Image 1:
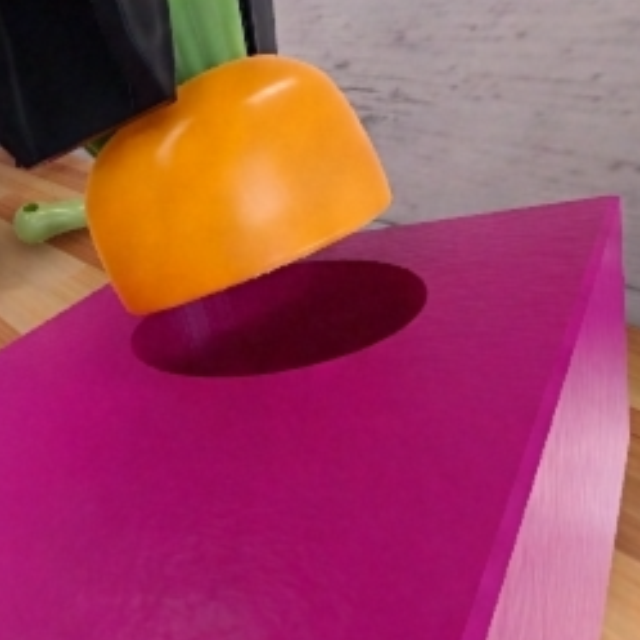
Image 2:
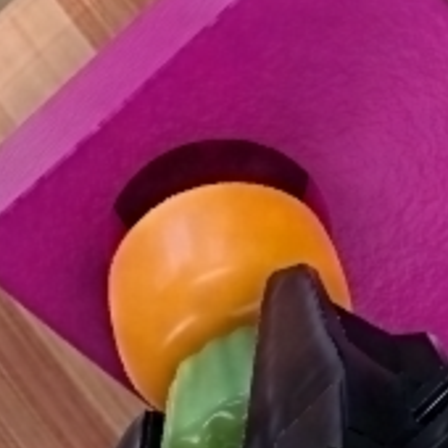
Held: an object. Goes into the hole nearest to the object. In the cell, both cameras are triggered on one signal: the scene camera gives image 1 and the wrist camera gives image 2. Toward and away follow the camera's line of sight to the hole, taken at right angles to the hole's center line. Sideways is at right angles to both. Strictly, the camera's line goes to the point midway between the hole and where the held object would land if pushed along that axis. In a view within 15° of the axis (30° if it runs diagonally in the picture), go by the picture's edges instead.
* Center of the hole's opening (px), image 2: x=218, y=241
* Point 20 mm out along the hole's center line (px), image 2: x=227, y=302
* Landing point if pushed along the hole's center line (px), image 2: x=215, y=245
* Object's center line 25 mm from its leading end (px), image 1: x=171, y=123
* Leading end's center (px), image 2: x=218, y=266
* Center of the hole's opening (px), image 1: x=252, y=310
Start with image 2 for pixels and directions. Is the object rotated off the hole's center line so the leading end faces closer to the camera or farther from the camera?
Closer
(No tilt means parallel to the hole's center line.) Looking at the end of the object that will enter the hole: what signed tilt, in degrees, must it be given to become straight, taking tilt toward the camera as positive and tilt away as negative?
-14°
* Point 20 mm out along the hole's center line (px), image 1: x=218, y=188
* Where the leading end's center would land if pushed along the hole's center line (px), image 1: x=254, y=307
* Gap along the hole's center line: 7 mm
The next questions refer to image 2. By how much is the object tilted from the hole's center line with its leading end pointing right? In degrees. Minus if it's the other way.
-5
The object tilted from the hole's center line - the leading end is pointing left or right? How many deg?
Left, 5°
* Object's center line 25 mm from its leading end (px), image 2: x=248, y=375
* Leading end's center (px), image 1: x=242, y=265
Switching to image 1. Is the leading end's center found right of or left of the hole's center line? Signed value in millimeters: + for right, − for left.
0
